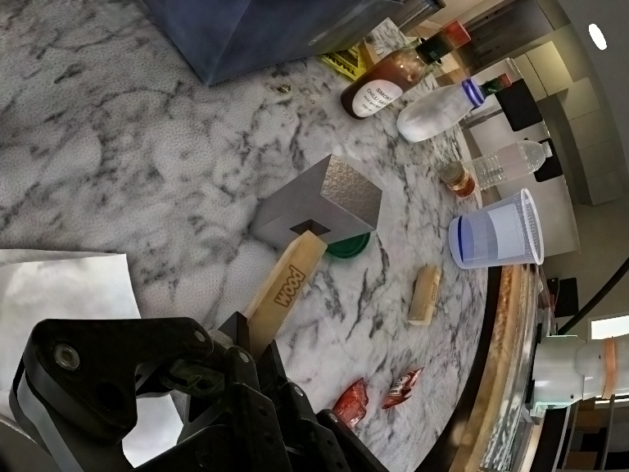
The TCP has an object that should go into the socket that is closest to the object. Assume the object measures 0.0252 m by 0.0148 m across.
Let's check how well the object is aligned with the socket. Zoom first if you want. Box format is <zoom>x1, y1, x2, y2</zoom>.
<zoom>230, 160, 440, 370</zoom>
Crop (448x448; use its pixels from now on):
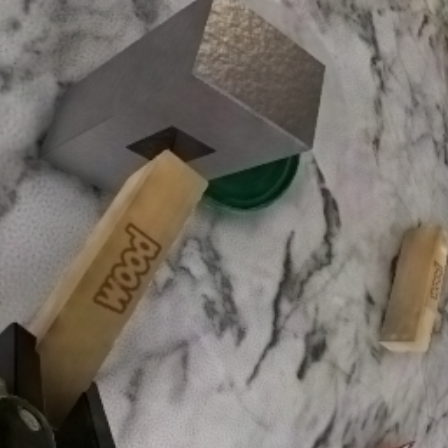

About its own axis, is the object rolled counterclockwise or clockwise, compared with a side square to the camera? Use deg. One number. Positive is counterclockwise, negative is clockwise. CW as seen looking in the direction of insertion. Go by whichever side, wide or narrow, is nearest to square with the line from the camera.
-13

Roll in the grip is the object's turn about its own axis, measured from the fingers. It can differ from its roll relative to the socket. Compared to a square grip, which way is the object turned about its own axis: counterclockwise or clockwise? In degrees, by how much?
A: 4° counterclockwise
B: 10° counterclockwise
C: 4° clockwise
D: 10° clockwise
B

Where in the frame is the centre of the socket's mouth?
(169, 149)

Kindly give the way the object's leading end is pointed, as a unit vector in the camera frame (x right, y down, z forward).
[0.45, -0.72, 0.53]

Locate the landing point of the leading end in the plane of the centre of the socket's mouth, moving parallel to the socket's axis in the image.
(181, 130)

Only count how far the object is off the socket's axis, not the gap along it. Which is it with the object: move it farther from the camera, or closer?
Move it farther from the camera, 15.0 mm.

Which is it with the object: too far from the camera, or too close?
Too close to the camera, 15.0 mm.

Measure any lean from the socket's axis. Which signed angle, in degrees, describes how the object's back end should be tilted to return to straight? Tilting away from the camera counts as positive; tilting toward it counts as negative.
+9°

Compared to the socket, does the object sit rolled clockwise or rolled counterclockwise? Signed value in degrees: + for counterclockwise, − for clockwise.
9

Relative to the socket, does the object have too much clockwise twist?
No.

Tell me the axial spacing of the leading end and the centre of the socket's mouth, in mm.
16.0 mm

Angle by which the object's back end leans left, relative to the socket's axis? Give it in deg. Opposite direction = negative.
14

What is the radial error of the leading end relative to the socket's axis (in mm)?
15.2 mm
